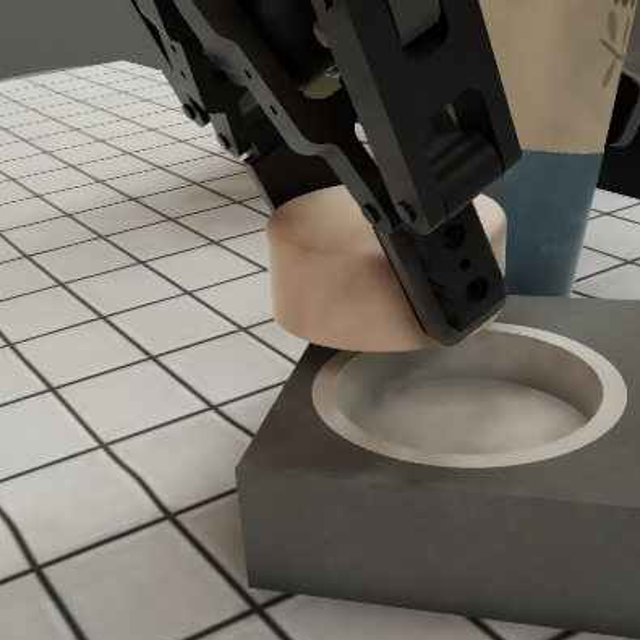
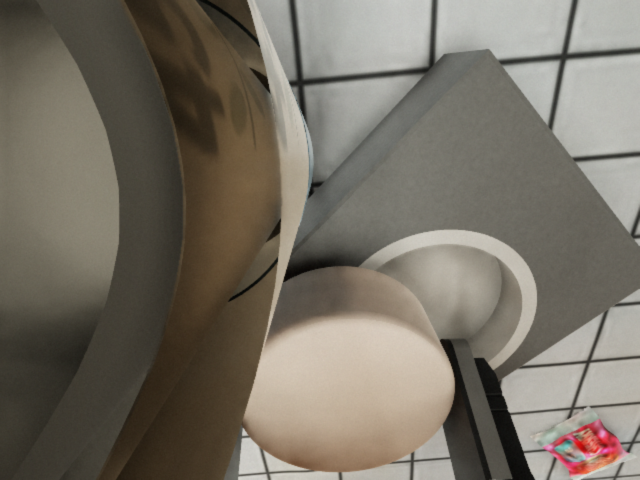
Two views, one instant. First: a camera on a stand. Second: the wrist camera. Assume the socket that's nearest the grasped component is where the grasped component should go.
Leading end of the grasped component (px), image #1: (385, 302)
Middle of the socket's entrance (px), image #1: (464, 384)
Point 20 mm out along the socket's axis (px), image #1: (465, 312)
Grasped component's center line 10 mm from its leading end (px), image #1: (384, 269)
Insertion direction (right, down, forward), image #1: [0.09, 0.88, 0.47]
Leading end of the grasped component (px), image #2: (338, 344)
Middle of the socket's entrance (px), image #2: (432, 322)
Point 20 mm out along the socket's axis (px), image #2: (452, 362)
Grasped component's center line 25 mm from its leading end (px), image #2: (345, 405)
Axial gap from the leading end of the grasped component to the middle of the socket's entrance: 9.9 mm
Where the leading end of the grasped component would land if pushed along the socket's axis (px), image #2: (336, 325)
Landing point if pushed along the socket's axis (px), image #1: (386, 335)

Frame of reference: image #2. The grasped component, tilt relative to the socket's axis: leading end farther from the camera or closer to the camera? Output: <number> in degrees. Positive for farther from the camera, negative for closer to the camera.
1
